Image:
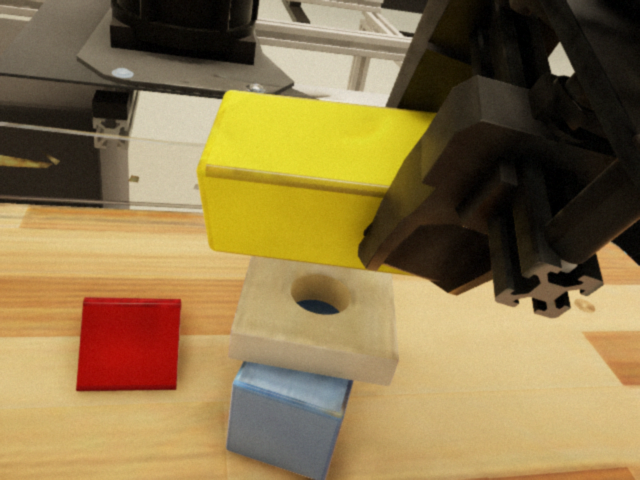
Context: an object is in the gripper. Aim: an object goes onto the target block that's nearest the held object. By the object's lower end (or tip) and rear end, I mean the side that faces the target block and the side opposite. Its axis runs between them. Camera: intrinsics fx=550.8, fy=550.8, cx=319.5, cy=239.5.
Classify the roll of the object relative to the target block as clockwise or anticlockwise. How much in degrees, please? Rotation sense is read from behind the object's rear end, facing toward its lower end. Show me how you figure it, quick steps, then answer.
Across its lower end, its midline runs from [221, 210] to [450, 238]
Matched to the target block, that would run from [221, 212] to [450, 236]
So it's rolled about 1° clockwise
=> 1° clockwise
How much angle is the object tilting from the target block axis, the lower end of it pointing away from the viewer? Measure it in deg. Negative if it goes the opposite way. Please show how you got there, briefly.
If it were straight, the object would be seen about 58° from end-on
It's seen about 40° from end-on
Its rear end leans 58 - 40 = 18° toward the viewer, so its lower end points away from the viewer
=> 18
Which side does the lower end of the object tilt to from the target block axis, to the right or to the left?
Right
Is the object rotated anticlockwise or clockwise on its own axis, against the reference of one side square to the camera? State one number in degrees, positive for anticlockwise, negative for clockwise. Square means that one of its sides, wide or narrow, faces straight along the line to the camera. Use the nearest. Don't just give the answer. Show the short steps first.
Across its lower end, its midline runs from [221, 210] to [450, 238]
Square to the camera, that would run from [221, 212] to [450, 236]
So it's rolled about 1° clockwise
=> -1
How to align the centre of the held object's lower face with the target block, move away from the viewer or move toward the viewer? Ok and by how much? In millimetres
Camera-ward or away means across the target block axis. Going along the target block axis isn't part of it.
0.3 mm away
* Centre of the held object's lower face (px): [335, 224]
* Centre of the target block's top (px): [320, 293]
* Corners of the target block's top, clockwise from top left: [255, 238], [392, 262], [400, 360], [227, 331]
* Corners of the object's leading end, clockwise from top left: [233, 173], [449, 198], [451, 284], [208, 253]
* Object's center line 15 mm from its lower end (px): [339, 184]
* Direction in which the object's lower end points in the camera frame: [-0.05, 0.62, 0.79]
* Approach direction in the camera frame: [-0.17, 0.81, 0.55]
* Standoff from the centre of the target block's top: 23.7 mm
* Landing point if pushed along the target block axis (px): [319, 293]
